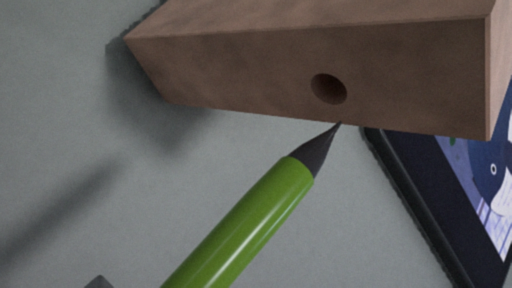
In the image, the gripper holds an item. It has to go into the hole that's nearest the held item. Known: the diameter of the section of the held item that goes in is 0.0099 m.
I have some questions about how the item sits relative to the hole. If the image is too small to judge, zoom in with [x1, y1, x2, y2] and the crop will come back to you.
[240, 10, 470, 240]
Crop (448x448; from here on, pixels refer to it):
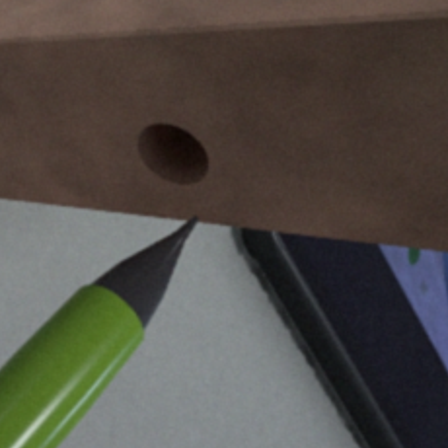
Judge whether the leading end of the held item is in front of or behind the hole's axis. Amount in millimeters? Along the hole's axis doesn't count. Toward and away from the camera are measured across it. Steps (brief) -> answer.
Leading end at (196, 218), hole at (172, 155)
Gap along the axis ≈ 8.5 mm
Pushed straight in, it lands at (223, 174)
Its miss has a component of 9.8 px toward the viewer
Scale that way ≈ 5.12 px/mm
Offset = 9.8 / 5.12 = 1.9 mm
Final answer: 1.9 mm in front
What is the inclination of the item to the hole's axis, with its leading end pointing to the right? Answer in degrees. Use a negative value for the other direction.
+8
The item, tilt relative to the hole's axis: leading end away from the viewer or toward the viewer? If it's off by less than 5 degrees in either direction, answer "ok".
ok
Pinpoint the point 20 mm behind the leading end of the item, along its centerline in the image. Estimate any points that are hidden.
(104, 322)
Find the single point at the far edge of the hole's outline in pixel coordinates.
(159, 176)
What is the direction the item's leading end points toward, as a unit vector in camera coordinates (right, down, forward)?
[0.63, -0.62, 0.48]
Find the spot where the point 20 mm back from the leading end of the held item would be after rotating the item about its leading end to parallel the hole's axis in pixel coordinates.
(122, 337)
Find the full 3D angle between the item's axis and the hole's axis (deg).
8
